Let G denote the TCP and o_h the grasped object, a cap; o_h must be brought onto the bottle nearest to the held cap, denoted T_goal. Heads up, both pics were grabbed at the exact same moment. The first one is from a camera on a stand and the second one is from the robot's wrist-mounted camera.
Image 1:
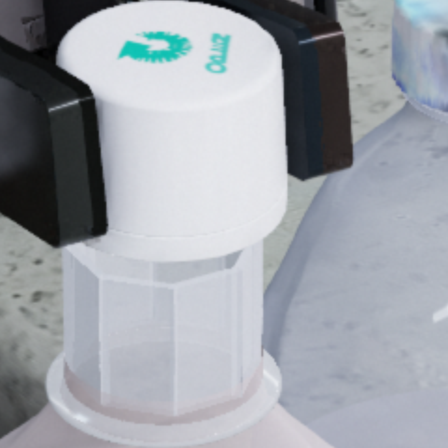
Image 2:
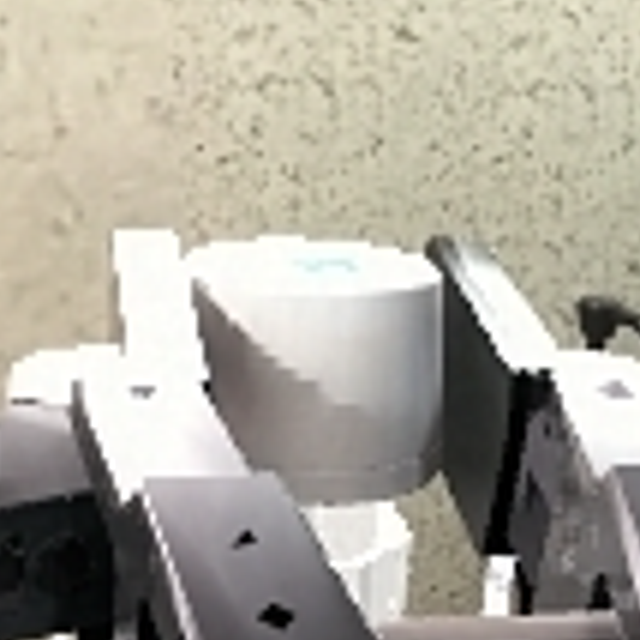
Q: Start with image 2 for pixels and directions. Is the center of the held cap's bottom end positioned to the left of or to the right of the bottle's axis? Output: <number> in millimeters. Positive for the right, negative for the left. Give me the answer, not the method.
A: 0.1

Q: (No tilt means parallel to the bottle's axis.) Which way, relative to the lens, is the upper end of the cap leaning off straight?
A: Away from the lens

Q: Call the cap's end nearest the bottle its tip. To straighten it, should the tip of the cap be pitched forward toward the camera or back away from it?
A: The tip should be pitched back away from the camera.

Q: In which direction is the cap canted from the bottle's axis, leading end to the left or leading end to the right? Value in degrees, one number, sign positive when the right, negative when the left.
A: 1

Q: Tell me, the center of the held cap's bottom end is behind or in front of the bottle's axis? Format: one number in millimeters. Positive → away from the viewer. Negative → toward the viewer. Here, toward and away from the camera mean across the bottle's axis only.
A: 1.9
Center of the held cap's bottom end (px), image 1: [166, 200]
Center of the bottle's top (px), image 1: [162, 239]
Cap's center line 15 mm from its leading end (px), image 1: [168, 103]
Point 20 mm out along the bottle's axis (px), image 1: [161, 108]
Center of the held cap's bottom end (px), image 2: [300, 458]
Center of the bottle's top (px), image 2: [295, 521]
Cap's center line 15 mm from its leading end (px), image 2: [307, 332]
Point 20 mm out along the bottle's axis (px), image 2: [307, 356]
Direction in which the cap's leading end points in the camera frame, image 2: [-0.03, 0.99, 0.12]
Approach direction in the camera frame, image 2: [-0.04, 0.99, 0.17]
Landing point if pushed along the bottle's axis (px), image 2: [296, 514]
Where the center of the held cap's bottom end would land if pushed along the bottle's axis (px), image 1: [166, 246]

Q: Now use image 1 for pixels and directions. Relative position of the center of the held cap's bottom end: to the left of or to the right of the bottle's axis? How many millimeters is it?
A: 0.5 mm right

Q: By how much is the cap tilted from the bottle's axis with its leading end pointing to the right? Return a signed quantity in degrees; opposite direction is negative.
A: -1
